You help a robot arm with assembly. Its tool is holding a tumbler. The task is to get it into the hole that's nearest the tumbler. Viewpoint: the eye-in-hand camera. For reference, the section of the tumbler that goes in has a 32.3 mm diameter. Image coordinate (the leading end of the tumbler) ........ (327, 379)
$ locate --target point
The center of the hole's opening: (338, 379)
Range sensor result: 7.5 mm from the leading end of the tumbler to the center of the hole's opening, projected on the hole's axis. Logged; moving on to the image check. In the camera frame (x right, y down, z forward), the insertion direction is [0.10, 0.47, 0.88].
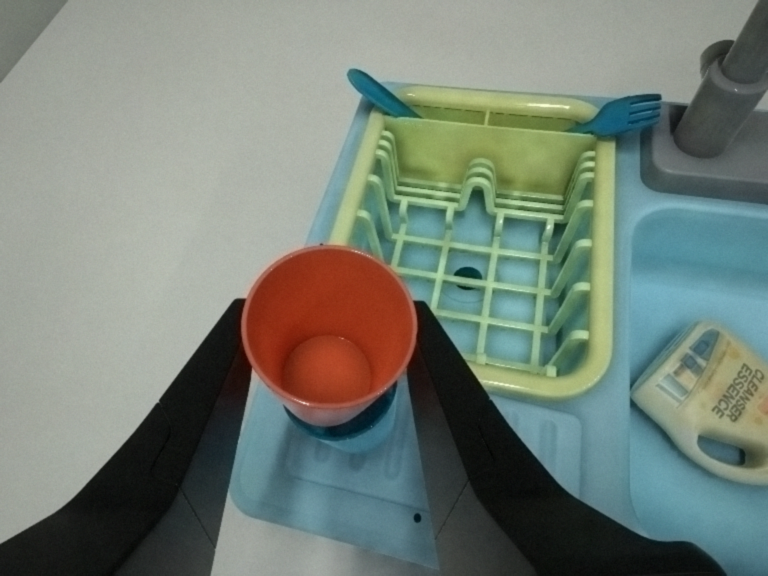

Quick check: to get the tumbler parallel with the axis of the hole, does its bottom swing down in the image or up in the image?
Down
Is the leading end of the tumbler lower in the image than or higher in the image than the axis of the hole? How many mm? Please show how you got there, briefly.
Bottom at (327, 379), hole at (338, 379)
Gap along the axis ≈ 7.5 mm
Pushed straight in, it lands at (331, 385)
Its miss has a component of 5.8 px down in the image
Scale that way ≈ 2.84 px/mm
Offset = 5.8 / 2.84 = 2.0 mm
=> 2.0 mm lower
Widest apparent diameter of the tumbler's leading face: 95 px
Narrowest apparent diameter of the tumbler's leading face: 92 px
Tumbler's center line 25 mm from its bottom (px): (328, 356)
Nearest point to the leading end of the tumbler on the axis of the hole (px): (334, 372)
